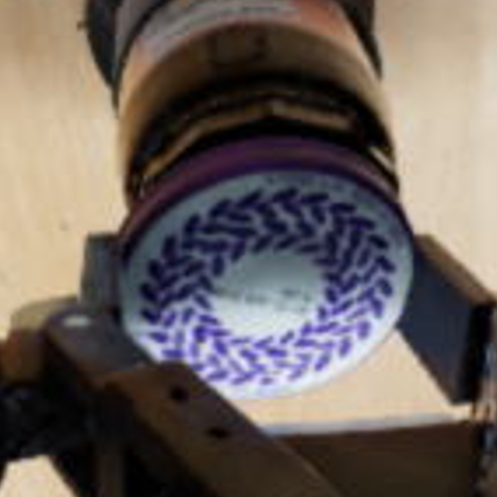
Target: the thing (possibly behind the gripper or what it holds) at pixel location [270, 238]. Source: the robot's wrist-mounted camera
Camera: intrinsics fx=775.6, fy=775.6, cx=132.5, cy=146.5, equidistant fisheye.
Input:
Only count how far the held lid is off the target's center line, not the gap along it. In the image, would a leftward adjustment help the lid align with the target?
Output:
No

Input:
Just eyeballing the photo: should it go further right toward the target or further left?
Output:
It should go further right.

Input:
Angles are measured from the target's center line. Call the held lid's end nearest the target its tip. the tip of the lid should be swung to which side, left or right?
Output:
right

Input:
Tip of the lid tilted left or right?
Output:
Left

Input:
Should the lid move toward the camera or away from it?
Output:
toward

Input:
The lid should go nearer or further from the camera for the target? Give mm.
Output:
Nearer, 5.9 mm.

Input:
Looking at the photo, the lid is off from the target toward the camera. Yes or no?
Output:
No
